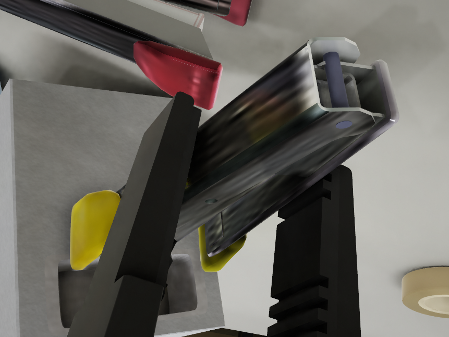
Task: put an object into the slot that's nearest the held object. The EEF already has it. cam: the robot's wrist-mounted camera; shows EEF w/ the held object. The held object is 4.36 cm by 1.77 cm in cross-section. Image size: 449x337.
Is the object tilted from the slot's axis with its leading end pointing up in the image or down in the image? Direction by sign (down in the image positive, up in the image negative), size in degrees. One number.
4
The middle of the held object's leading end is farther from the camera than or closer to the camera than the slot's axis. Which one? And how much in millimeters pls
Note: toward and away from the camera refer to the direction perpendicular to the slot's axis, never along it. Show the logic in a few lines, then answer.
Leading end at [147, 240], slot at [131, 287]
Gap along the axis ≈ 20.8 mm
Pushed straight in, it lands at [117, 256]
Its miss has a component of 0.8 px closer to the camera
Scale that way ≈ 3.04 px/mm
Offset = 0.8 / 3.04 = 0.3 mm
Final answer: 0.3 mm closer
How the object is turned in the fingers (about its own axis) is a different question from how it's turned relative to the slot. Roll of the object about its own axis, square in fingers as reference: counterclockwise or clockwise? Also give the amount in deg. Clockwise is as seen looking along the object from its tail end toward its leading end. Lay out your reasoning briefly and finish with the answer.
Across its leading end, its midline runs from [146, 210] to [147, 272]
Square in the fingers, that would run from [154, 212] to [139, 270]
So it's rolled about 16° counterclockwise
Final answer: 16° counterclockwise
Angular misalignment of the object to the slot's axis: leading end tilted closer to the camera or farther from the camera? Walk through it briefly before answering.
If it were straight, the object would be seen about 29° from end-on
It's seen about 26° from end-on
Its tail end leans 29 - 26 = 3° closer to the camera, so its leading end points farther from the camera
Final answer: farther
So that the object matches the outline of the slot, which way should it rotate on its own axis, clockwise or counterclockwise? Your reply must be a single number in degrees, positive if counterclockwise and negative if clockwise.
7
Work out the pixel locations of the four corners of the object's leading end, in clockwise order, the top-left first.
[70, 204], [213, 217], [218, 275], [67, 270]
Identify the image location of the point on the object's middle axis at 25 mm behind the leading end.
[183, 212]
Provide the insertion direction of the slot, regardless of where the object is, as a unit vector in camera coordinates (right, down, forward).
[-0.54, 0.37, 0.76]
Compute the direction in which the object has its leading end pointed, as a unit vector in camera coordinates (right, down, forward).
[-0.47, 0.41, 0.78]
